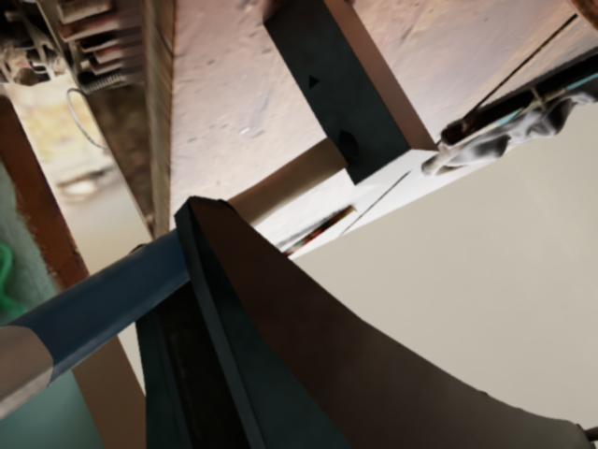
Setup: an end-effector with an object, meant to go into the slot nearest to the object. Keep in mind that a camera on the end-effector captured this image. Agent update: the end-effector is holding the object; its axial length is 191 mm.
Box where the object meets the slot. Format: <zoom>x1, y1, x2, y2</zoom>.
<zoom>240, 70, 370, 200</zoom>
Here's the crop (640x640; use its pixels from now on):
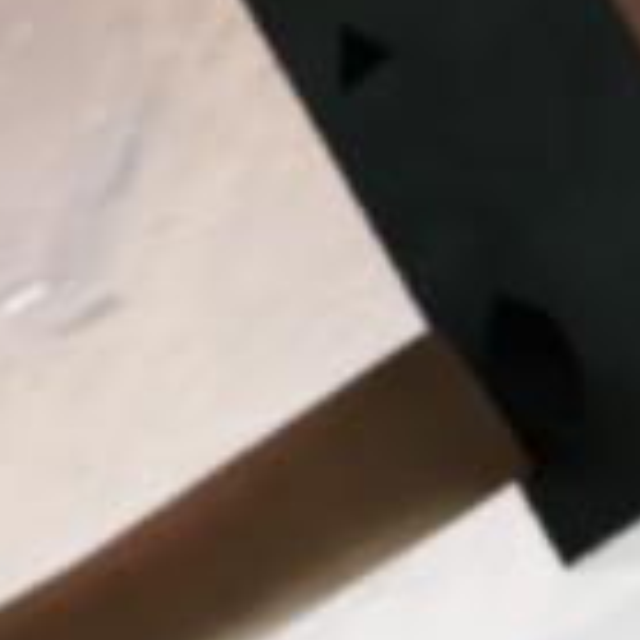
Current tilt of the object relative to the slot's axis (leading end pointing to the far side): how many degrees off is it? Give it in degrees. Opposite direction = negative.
9
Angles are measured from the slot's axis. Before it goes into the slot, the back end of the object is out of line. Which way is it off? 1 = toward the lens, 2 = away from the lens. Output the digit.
1
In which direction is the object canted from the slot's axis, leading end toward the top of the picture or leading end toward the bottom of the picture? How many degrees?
11 degrees up
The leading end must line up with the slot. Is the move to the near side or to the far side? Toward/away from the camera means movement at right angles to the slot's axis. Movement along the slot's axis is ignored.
near side
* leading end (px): x=484, y=397
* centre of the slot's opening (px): x=536, y=366
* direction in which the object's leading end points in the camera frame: [0.34, -0.30, 0.89]
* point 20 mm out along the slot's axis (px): x=422, y=357
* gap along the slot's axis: 1.8 mm
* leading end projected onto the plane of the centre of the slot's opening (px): x=493, y=397
